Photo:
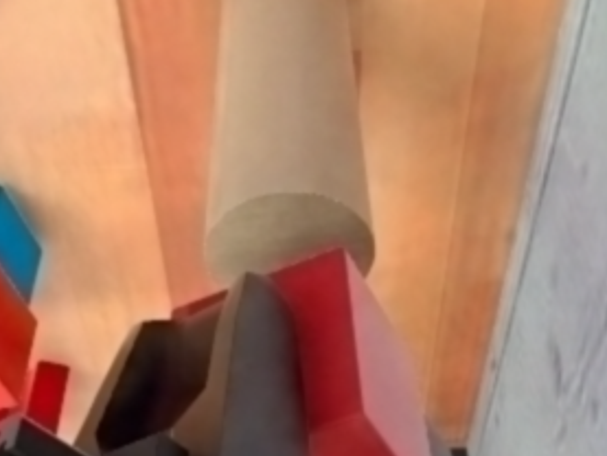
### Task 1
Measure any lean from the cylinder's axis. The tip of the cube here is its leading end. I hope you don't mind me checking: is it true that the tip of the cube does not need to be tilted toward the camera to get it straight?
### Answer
No
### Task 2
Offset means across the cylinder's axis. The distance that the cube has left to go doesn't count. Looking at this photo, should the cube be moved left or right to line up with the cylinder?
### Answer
It should be moved left.
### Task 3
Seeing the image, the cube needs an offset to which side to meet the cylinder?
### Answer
The left
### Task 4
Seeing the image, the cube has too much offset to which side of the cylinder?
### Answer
The right
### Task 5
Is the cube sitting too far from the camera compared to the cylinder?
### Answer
Yes
